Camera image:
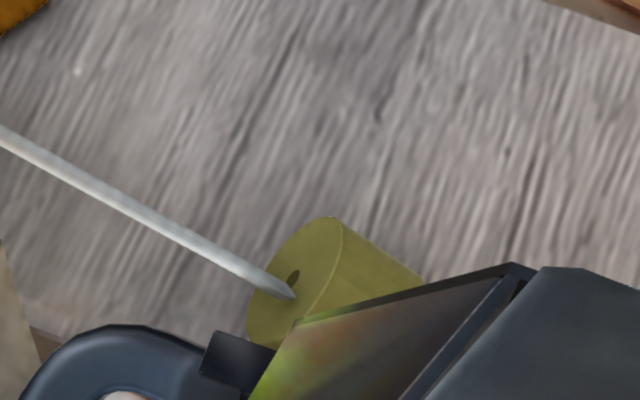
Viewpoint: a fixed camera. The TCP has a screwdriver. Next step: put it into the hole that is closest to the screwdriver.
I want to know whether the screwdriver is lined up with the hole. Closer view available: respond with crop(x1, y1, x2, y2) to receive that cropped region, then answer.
crop(180, 210, 330, 360)
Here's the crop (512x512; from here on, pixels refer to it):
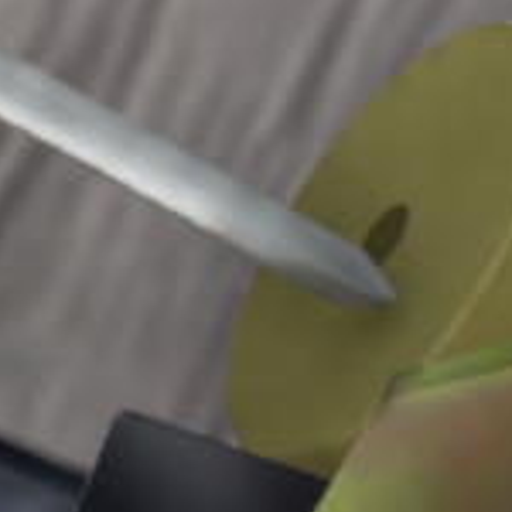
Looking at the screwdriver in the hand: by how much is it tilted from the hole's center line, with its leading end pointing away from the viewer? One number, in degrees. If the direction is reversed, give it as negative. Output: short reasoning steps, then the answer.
If it were straight, the screwdriver would be seen about 66° from end-on
It's seen about 73° from end-on
Its tail end leans 73 - 66 = 7° away from the viewer, so its leading end points toward the viewer
Answer: -7
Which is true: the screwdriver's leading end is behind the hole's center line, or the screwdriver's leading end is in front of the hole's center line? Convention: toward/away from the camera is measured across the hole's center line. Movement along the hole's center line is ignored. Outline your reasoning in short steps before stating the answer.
Leading end at [391, 301], hole at [383, 237]
Gap along the axis ≈ 0.7 mm
Pushed straight in, it lands at [398, 306]
Its miss has a component of 50.2 px toward the viewer
Scale that way ≈ 5.07 px/mm
Offset = 50.2 / 5.07 = 9.9 mm
Answer: in front
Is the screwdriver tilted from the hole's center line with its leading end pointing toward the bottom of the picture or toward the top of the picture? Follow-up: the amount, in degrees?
up, 4°
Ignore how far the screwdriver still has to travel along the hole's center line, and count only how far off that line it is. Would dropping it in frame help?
No
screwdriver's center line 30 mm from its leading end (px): [66, 121]
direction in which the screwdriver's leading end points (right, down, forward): [0.83, 0.48, 0.28]
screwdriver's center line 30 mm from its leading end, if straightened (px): [90, 106]
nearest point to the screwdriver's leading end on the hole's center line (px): [376, 232]
